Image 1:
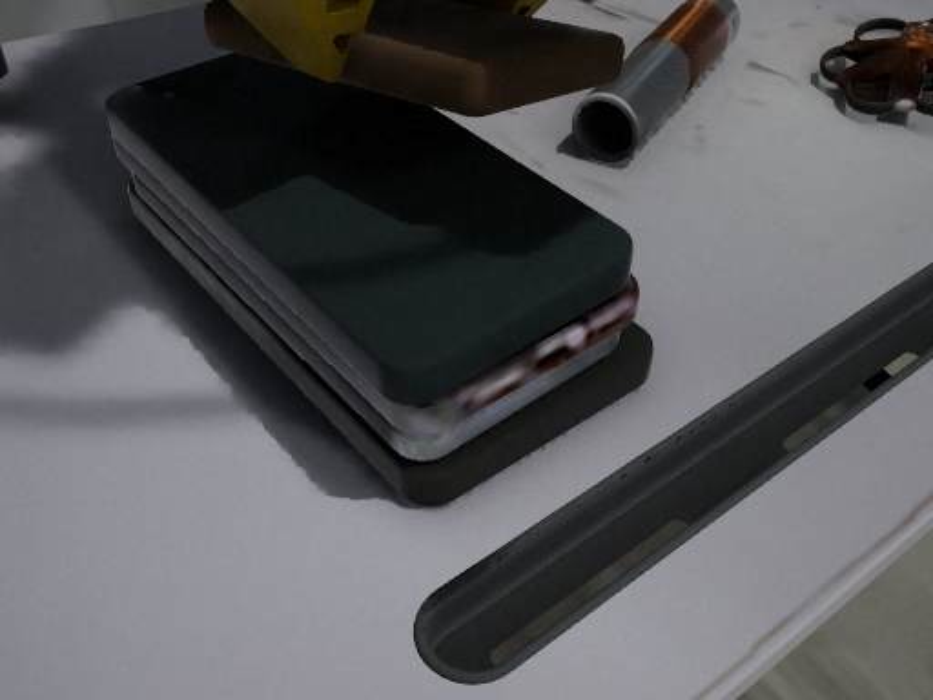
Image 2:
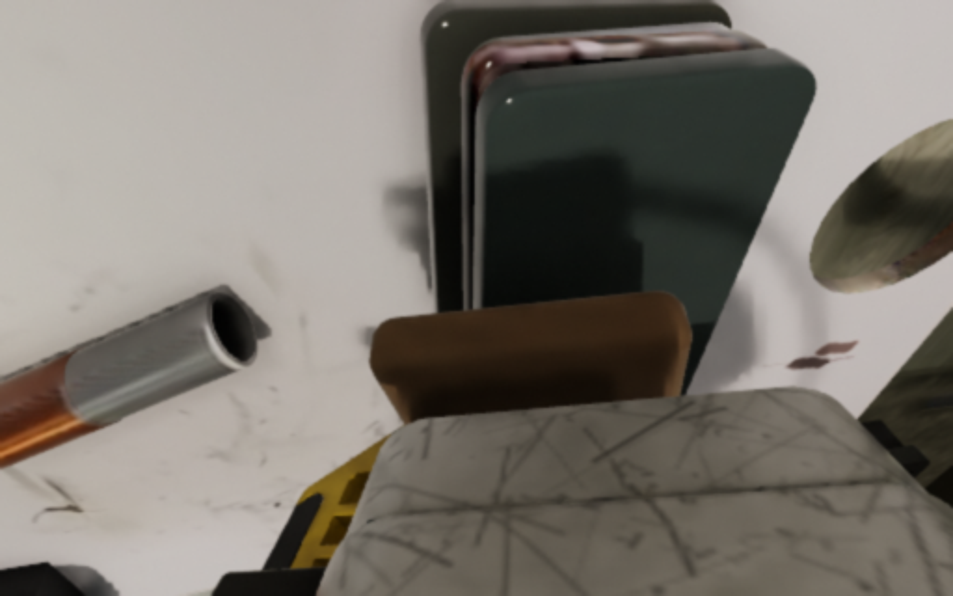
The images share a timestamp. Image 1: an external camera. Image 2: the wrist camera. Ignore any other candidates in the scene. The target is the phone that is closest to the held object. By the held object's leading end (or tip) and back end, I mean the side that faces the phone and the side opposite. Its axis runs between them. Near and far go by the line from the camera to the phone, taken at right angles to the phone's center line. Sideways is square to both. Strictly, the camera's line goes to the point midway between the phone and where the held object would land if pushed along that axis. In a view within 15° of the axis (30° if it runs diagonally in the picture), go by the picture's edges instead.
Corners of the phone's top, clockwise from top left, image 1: [91, 92], [309, 26], [654, 243], [399, 379]
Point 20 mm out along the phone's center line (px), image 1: [336, 89]
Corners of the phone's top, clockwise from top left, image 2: [486, 87], [833, 64], [659, 460], [475, 493]
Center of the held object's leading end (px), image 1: [410, 64]

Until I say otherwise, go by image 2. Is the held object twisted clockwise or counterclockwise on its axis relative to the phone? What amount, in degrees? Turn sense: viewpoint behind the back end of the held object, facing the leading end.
Counterclockwise, 12°

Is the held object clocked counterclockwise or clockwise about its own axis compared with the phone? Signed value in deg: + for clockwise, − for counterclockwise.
-12
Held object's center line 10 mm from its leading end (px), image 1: [411, 24]
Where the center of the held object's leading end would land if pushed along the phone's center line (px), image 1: [412, 127]

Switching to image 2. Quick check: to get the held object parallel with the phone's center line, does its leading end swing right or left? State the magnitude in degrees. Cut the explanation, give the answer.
Left, 13°
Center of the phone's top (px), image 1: [343, 159]
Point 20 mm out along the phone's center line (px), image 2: [631, 394]
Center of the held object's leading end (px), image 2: [541, 409]
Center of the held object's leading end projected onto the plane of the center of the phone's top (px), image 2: [522, 356]

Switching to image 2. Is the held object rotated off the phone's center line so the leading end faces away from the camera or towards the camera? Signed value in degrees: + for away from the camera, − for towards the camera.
-4
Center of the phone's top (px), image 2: [603, 340]

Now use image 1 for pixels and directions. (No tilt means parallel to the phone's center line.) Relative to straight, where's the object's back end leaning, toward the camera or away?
It's leaning away from the camera.

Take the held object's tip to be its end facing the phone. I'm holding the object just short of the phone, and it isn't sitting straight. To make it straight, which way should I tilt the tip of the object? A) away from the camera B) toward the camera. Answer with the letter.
A
